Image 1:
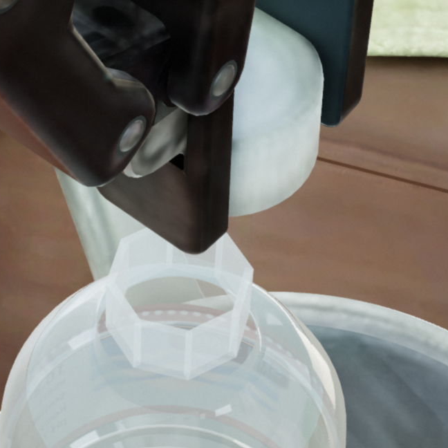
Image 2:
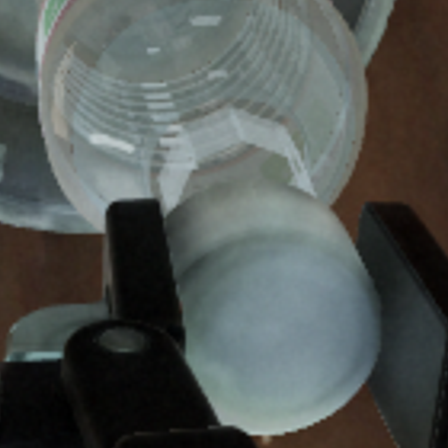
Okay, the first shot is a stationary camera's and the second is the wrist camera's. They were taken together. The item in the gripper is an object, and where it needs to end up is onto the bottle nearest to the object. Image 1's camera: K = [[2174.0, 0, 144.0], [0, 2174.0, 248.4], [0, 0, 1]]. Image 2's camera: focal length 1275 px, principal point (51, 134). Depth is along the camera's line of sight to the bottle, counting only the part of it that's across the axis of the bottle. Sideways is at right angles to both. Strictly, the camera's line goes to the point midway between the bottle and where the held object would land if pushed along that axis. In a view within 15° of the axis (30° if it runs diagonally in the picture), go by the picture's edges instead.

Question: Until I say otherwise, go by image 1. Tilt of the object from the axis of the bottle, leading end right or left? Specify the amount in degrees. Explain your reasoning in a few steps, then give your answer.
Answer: Leading end at (221, 140)
10 mm back along its center line: (224, 98)
If it were straight, that would be at (224, 99)
The difference has a component of 0.3 px left
At about 6.64 px/mm, that's 0.3 / 6.64 = 0.0 mm
Its tail end leans asin(0.0 / 10) = 0° that way
Answer: 0°

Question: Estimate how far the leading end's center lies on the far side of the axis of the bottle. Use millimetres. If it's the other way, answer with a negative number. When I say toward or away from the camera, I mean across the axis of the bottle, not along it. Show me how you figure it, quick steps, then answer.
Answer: Image 1: leading end at (221, 140), bottle at (179, 275)
Image 2: leading end at (246, 279), bottle at (242, 204)
Let g be the gap along the axis, d the offset away from image 1's camera, and s the offset to the right in image 1
s ≈ 5.5 mm
In image 1 it looks 21.1 mm out along the axis: 0.58 g + 0.82 d - 0.01 s = 21.1
In image 2 it looks -3.4 mm across the axis (right is positive): -0.98 d - 0.21 s = -3.4
Solving: g = 33.2 mm, d = 2.3 mm
Answer: +2.3

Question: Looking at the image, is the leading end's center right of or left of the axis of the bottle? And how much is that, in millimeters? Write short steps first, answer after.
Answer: Leading end at (221, 140), bottle at (179, 275)
Gap along the axis ≈ 33.5 mm
Pushed straight on, it lands at (213, 266)
Its miss has a component of 32.9 px right
Scale that way ≈ 6.01 px/mm
Offset = 32.9 / 6.01 = 5.5 mm
Answer: right, 5.5 mm

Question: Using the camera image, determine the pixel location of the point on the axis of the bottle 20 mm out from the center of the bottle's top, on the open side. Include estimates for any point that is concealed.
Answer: (182, 203)

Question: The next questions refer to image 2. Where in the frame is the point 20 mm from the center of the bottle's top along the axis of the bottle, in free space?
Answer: (264, 257)

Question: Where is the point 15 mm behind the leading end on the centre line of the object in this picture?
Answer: (265, 332)

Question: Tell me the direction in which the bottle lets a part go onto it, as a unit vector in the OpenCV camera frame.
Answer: [-0.02, -0.34, 0.94]

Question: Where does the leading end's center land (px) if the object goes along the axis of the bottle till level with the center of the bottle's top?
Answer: (212, 186)

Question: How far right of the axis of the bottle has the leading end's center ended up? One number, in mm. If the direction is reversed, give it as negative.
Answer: -3.5

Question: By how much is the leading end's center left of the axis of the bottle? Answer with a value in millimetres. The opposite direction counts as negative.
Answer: +3.5
